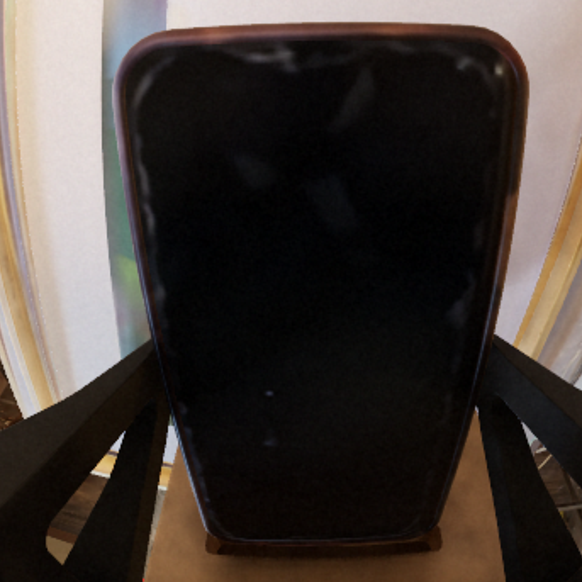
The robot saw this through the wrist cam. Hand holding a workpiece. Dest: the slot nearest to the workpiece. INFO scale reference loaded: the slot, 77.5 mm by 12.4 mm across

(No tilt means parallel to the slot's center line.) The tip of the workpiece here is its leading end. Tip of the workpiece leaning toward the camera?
Yes
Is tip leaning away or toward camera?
toward
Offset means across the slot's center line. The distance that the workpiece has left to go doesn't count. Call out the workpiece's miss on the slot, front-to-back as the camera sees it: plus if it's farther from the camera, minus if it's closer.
+1.8 mm
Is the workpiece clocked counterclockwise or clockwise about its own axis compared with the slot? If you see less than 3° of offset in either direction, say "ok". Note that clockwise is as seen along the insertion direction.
ok
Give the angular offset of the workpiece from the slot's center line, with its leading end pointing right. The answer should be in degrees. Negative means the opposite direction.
-1
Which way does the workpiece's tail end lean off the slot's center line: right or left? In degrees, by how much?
1° right
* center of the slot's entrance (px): [323, 542]
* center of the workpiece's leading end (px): [322, 537]
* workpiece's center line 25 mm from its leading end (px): [323, 498]
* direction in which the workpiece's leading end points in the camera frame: [0.03, 0.94, 0.33]
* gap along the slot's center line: 0.7 mm
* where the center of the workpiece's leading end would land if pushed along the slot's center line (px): [322, 537]
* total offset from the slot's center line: 1.8 mm
